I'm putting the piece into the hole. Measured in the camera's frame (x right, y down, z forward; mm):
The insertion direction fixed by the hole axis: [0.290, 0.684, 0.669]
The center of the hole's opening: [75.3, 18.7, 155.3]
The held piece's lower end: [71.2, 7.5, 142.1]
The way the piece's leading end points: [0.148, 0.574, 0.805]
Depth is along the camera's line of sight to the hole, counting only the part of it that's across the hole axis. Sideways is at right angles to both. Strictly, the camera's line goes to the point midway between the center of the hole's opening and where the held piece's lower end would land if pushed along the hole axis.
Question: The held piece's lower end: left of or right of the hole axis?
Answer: Right
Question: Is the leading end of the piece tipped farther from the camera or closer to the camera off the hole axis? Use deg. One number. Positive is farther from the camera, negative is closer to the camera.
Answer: 6.6
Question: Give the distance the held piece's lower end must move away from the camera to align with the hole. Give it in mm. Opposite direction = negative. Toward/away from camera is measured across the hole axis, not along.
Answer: 1.2
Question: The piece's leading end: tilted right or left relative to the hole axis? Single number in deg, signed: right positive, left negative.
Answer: -11.1
